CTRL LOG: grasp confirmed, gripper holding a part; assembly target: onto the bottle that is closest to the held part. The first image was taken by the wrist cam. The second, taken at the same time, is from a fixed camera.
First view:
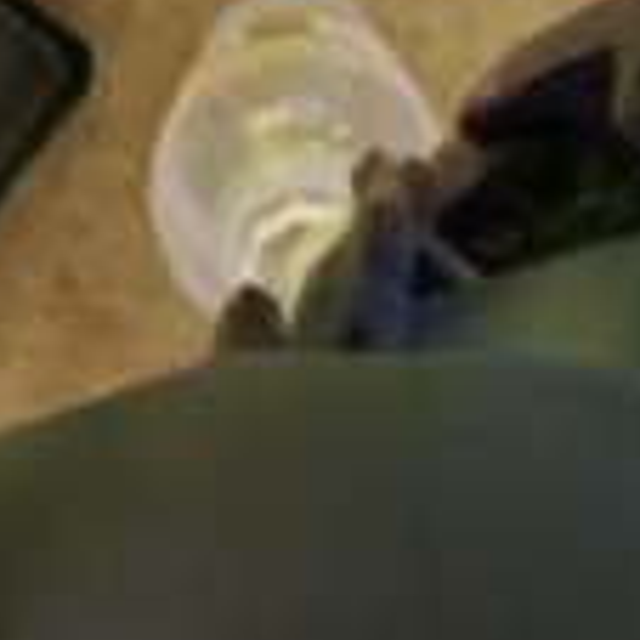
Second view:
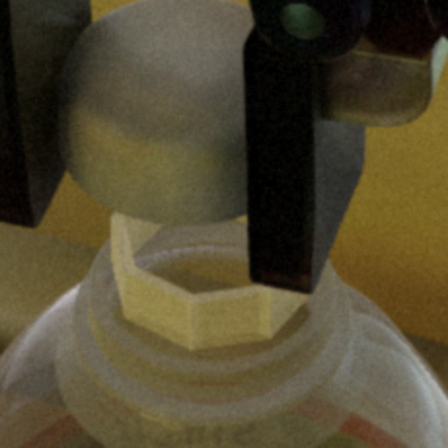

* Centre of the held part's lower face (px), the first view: [364, 290]
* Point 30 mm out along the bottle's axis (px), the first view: [314, 350]
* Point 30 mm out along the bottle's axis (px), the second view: [211, 24]
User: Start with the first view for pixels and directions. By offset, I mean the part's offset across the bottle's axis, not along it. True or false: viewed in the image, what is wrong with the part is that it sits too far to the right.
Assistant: True
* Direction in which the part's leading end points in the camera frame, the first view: [-0.11, -0.33, 0.94]
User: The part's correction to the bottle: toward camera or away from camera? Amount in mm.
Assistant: Toward camera, 2 mm.
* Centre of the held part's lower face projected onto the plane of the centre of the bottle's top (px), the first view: [362, 278]
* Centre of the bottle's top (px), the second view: [211, 230]
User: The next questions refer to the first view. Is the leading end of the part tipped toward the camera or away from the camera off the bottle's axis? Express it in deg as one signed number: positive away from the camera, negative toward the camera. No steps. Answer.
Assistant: -0.3
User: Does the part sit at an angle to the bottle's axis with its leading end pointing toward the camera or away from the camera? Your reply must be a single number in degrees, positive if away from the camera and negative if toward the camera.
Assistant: -0.3
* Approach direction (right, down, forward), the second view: [-0.01, 0.76, 0.65]
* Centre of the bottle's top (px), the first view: [309, 275]
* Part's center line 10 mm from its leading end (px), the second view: [185, 72]
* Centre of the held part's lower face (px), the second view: [185, 140]
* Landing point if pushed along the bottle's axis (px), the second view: [185, 177]
